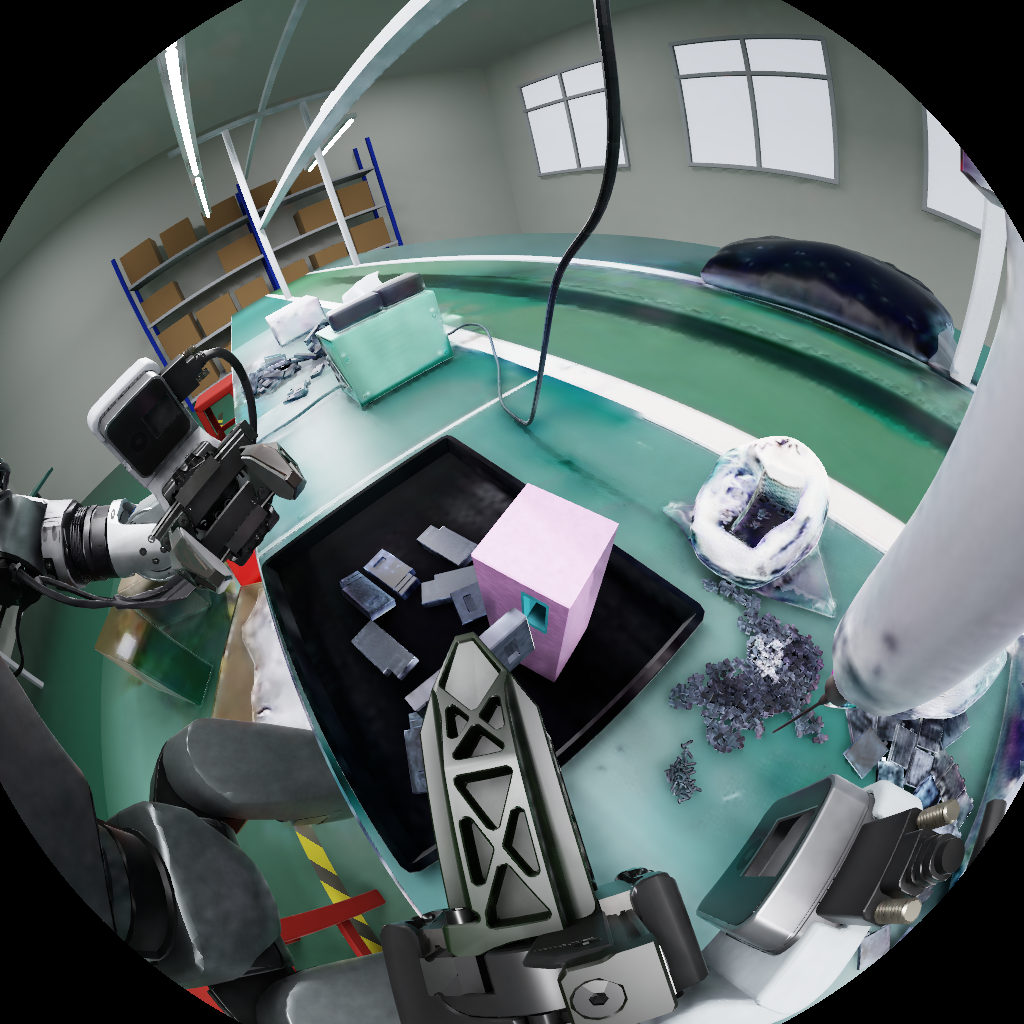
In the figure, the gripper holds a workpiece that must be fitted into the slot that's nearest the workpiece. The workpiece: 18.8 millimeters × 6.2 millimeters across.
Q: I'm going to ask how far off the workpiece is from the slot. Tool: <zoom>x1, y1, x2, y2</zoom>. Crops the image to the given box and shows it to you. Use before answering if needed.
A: <zoom>350, 530, 600, 780</zoom>
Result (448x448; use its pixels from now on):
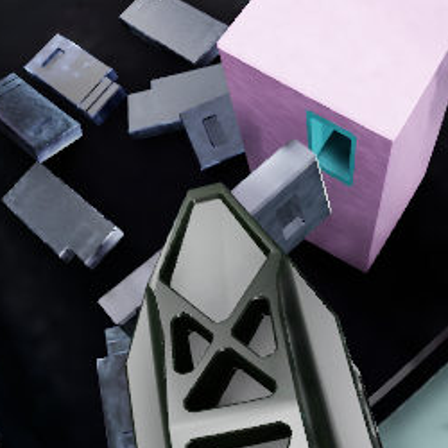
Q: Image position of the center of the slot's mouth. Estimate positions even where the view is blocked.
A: [330, 151]
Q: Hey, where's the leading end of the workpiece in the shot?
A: [313, 176]
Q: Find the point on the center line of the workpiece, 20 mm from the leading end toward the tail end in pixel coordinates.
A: [227, 252]
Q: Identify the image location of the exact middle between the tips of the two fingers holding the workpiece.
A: [218, 226]
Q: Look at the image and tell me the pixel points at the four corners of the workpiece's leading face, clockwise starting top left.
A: [291, 136], [317, 155], [333, 213], [309, 195]
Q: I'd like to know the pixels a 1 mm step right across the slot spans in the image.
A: 5.4
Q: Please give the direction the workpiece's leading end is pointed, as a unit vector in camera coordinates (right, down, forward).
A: [0.72, -0.54, 0.45]
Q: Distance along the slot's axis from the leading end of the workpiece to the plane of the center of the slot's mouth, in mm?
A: 7.4 mm
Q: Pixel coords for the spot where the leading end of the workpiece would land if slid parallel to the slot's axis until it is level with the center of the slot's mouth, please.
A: [335, 143]
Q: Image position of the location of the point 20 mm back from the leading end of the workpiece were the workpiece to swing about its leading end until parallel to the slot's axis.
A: [249, 270]
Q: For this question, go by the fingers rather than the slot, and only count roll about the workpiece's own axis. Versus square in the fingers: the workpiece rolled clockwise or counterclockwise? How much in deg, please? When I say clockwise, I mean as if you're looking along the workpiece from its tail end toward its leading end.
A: 3 deg counterclockwise
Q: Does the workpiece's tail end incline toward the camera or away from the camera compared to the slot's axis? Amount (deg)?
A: 1 deg toward
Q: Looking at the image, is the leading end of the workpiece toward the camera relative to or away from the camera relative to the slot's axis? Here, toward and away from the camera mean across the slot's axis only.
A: toward
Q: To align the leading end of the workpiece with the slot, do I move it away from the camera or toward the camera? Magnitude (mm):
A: 4.6 mm away
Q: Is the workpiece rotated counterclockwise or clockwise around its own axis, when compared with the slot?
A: counterclockwise
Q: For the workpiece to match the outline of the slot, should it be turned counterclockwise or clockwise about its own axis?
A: clockwise
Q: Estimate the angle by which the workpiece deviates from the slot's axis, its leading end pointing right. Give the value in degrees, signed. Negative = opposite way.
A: 14
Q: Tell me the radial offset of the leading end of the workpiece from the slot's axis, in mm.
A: 4.6
